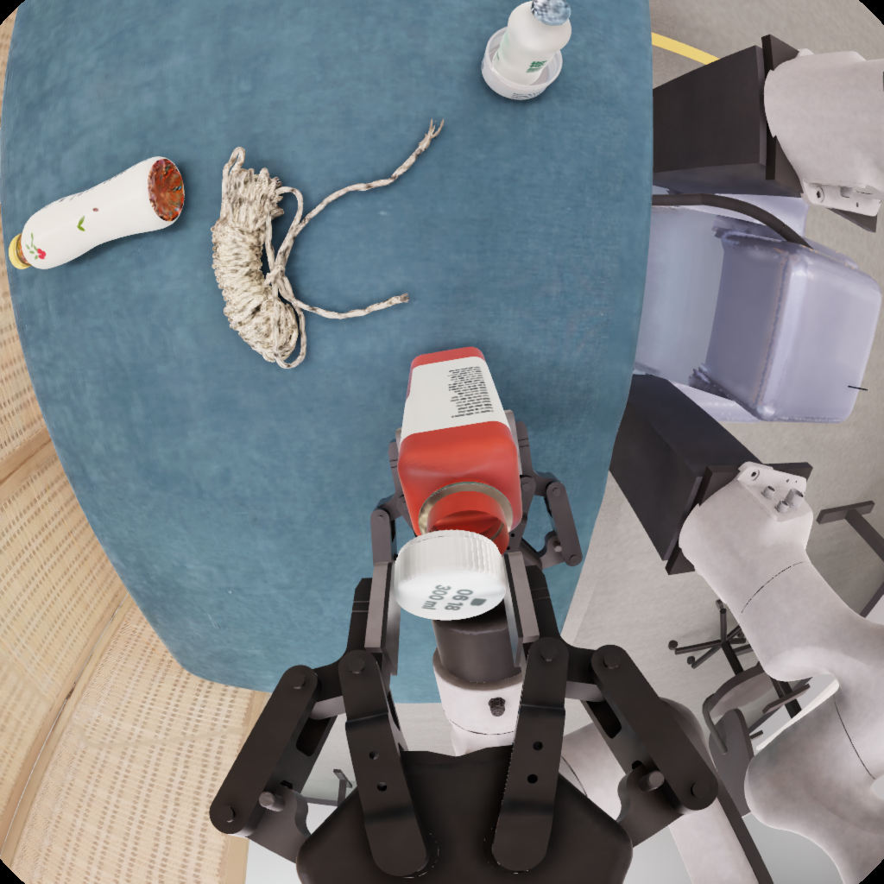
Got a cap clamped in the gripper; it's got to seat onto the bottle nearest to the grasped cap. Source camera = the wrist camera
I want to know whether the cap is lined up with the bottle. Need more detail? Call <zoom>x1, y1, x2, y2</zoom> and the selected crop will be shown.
<zoom>330, 450, 580, 700</zoom>
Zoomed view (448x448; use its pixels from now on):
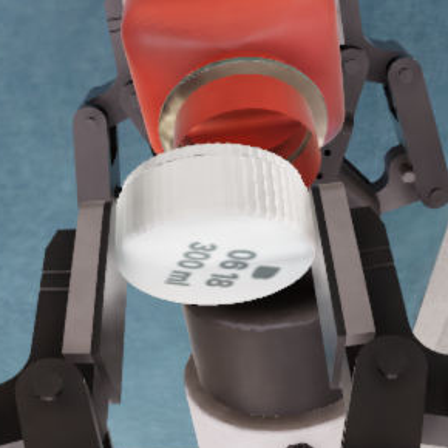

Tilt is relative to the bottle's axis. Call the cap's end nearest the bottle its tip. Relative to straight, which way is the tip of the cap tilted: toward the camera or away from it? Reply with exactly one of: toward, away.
toward

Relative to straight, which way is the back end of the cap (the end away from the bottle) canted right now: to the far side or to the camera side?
Far side

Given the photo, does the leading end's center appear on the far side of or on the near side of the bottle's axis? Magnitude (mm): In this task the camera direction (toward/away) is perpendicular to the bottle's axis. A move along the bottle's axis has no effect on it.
near side, 7.5 mm

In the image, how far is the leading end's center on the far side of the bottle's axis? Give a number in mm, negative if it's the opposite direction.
-7.5
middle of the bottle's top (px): x=243, y=130
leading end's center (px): x=212, y=195
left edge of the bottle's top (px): x=158, y=136
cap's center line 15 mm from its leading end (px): x=216, y=257
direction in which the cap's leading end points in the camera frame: [-0.04, -0.66, 0.75]
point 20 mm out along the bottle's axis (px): x=249, y=186
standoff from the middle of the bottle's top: 29.5 mm
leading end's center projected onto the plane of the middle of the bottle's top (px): x=208, y=109
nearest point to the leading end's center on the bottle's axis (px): x=252, y=216
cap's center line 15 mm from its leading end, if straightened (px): x=215, y=248
